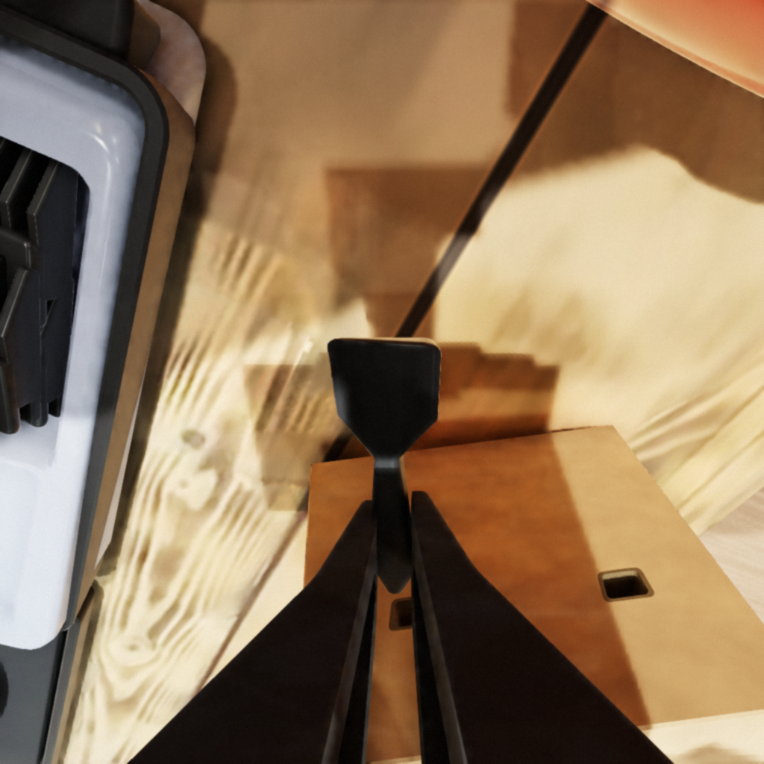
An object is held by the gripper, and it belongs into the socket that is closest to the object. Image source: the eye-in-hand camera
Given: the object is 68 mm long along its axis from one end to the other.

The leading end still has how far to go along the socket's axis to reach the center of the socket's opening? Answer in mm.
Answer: 16.2 mm
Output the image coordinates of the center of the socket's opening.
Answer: [412, 612]
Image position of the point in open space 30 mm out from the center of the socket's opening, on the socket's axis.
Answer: [403, 533]
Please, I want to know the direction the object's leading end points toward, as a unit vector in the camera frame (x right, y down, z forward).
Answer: [0.05, 0.84, 0.54]
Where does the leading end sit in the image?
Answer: [396, 587]
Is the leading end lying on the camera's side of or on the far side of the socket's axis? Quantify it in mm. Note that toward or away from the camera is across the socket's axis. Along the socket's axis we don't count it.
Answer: 3.8 mm to the camera's side
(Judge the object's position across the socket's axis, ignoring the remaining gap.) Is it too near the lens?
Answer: Yes
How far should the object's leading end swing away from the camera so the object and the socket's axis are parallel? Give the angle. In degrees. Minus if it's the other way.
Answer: -1
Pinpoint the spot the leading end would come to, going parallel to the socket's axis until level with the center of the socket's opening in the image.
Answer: [402, 627]
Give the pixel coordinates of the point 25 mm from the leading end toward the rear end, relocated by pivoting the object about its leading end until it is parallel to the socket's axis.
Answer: [386, 512]
